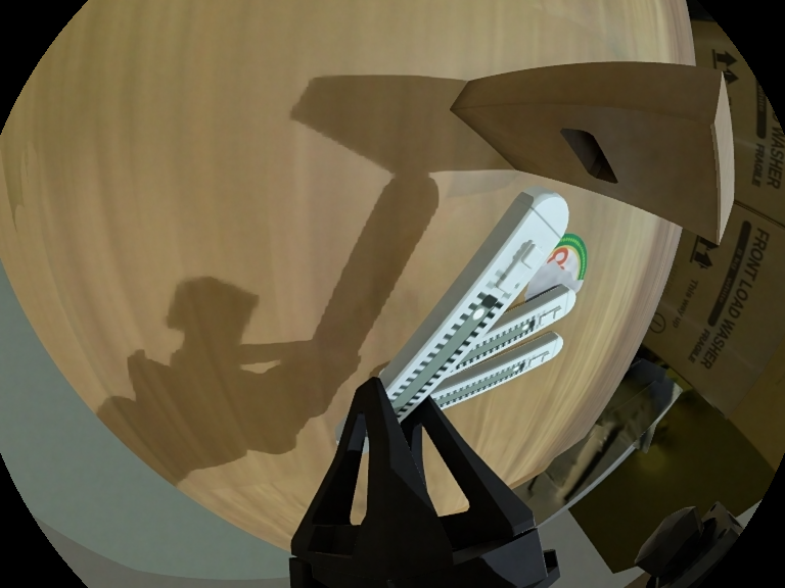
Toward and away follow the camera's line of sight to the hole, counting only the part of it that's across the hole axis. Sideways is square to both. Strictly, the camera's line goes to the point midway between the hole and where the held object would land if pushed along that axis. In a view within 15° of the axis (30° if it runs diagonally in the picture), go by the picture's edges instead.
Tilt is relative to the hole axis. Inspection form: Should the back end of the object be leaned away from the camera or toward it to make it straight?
The back end should be leaned 4° toward the camera.
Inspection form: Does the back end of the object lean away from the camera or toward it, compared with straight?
The back end leans 4° away from the camera.
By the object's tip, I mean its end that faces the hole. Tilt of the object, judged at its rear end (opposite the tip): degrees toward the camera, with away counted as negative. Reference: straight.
-4°
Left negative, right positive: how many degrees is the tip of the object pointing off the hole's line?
4°
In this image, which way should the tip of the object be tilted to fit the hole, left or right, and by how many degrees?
Left, 4 degrees
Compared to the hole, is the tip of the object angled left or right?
Right.
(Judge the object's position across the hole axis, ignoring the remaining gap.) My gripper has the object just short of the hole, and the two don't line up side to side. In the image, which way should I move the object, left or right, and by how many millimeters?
Right, 4.1 mm
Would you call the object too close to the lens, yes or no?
No
